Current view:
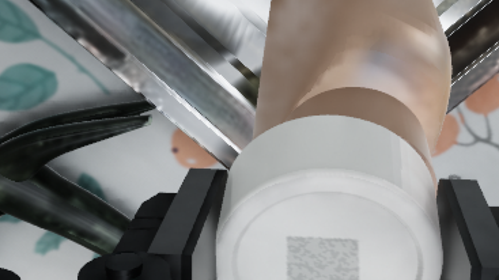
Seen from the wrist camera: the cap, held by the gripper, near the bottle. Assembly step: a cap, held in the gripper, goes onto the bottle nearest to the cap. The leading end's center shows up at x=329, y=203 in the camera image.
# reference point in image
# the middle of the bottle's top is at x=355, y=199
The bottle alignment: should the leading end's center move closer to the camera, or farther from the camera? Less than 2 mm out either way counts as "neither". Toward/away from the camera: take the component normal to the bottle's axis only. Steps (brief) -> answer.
Leading end at x=329, y=203, bottle at x=355, y=199
Gap along the axis ≈ 16.3 mm
Pushed straight on, it lands at x=328, y=158
Its miss has a component of 42.5 px closer to the camera
Scale that way ≈ 3.93 px/mm
Offset = 42.5 / 3.93 = 10.8 mm
Final answer: farther

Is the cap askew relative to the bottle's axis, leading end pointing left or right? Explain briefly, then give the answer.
Leading end at x=329, y=203
10 mm back along its center line: x=328, y=238
If it were straight, that would be at x=330, y=235
The difference has a component of 2.2 px left
At about 5.44 px/mm, that's 2.2 / 5.44 = 0.4 mm
Its tail end leans asin(0.4 / 10) = 2° that way, so its leading end points right
Final answer: right

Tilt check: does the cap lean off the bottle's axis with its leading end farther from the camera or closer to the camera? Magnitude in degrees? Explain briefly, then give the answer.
If it were straight, the cap would be seen about 35° from end-on
It's seen about 39° from end-on
Its tail end leans 39 - 35 = 4° farther from the camera, so its leading end points closer to the camera
Final answer: closer, 4 degrees
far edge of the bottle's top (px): x=358, y=268
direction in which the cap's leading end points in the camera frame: [0.00, -0.45, 0.89]
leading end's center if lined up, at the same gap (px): x=358, y=247
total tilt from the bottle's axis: 4 degrees
